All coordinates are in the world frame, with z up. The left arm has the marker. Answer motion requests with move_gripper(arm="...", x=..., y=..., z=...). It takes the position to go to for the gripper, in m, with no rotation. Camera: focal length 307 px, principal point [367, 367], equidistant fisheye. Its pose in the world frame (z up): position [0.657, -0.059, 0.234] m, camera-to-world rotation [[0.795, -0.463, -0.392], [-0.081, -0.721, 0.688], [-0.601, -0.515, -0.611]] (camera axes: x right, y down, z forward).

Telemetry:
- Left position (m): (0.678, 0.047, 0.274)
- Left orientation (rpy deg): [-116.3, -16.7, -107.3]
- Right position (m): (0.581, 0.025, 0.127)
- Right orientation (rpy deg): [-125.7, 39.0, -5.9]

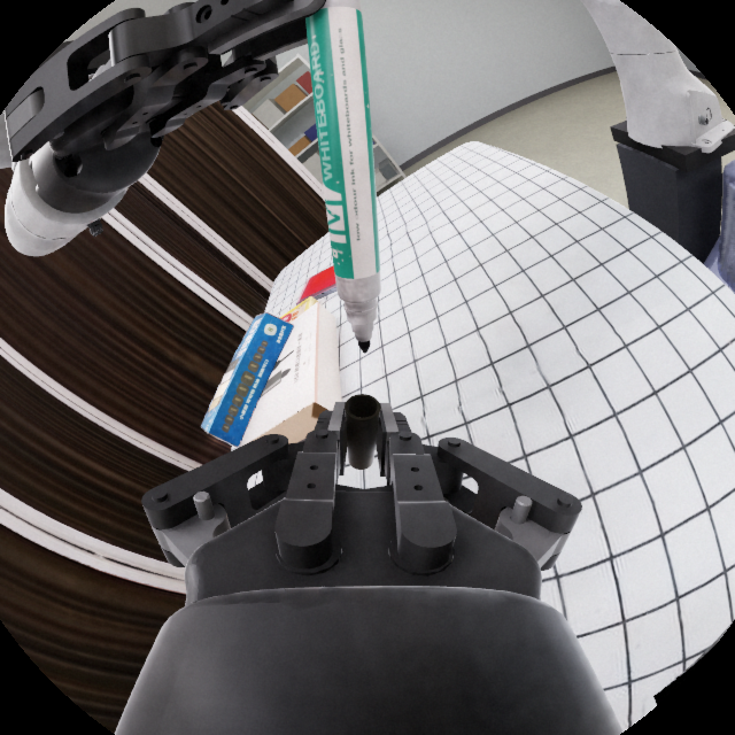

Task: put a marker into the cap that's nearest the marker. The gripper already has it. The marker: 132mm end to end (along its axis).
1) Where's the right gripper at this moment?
(0.581, 0.025, 0.127)
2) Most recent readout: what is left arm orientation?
[-116.3, -16.7, -107.3]
